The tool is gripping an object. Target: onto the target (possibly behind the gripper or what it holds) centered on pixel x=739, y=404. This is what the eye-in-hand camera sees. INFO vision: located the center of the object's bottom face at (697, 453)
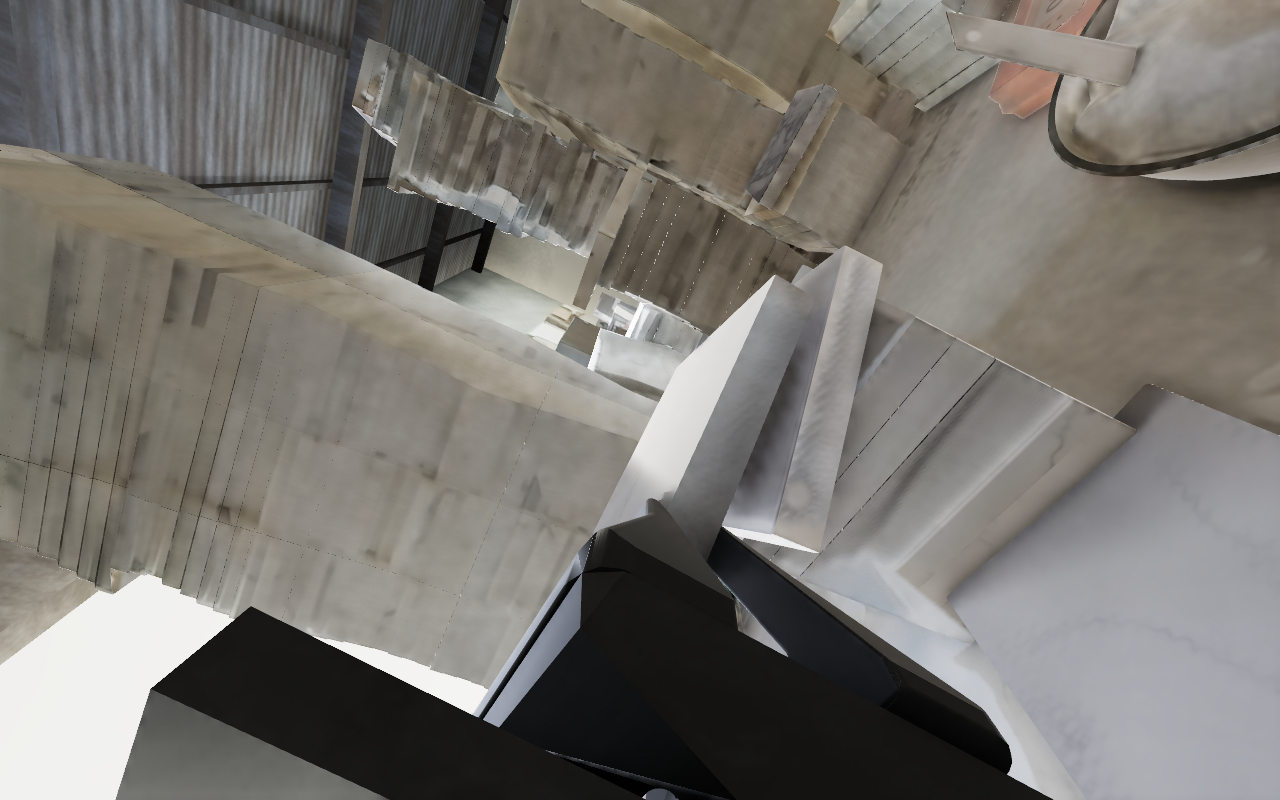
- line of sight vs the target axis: 70°
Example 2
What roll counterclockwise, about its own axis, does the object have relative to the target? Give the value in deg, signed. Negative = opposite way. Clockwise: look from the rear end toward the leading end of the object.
+3
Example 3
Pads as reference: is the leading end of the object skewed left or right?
right
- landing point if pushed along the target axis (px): (722, 463)
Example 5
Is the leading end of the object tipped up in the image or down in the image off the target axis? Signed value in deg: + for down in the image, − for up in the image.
+7
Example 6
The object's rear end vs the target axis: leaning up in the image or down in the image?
up
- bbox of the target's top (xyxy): [662, 239, 850, 534]
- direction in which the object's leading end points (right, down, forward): [0.86, 0.50, 0.10]
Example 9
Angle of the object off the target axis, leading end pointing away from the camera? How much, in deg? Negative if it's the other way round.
-3
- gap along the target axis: 11.2 mm
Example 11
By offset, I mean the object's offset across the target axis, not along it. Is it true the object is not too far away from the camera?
Yes
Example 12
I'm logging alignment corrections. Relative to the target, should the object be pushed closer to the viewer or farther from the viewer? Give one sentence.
It should be pushed farther from the viewer.
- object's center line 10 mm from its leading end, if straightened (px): (673, 443)
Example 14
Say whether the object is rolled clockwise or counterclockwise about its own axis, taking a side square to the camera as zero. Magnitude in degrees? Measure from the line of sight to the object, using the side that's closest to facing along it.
18° counterclockwise
